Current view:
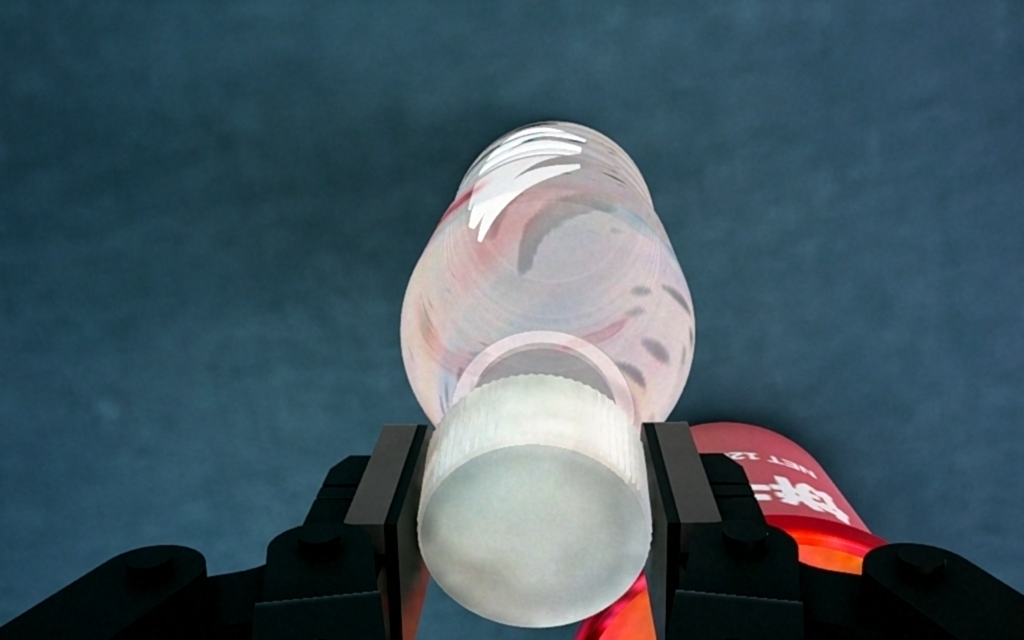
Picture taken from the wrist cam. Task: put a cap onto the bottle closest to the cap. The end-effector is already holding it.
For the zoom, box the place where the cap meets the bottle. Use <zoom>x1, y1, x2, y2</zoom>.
<zoom>240, 120, 760, 640</zoom>
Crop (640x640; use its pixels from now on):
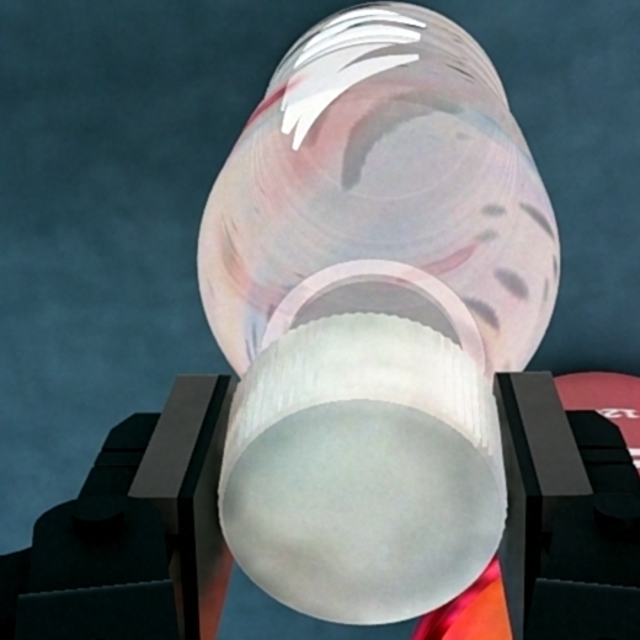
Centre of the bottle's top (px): (372,368)
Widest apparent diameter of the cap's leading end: 270 px
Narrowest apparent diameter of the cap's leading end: 224 px
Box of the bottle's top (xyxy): [259, 261, 484, 472]
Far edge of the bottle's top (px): (365,473)
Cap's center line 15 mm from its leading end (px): (362,503)
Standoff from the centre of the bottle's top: 2.87 cm
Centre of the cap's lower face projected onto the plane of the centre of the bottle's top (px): (369,347)
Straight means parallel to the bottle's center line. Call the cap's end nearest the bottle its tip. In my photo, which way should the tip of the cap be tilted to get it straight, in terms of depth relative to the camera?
Away from the camera
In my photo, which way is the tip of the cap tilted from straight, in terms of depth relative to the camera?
Toward the camera
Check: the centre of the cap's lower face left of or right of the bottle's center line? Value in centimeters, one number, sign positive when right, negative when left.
-0.06
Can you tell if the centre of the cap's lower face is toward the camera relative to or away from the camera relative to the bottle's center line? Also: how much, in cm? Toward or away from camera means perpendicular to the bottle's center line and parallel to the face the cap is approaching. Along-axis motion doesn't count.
Toward, 0.32 cm
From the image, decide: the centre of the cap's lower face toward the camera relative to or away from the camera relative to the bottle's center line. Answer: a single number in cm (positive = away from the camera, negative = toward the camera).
-0.32
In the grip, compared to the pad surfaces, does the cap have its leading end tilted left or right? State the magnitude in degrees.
0°
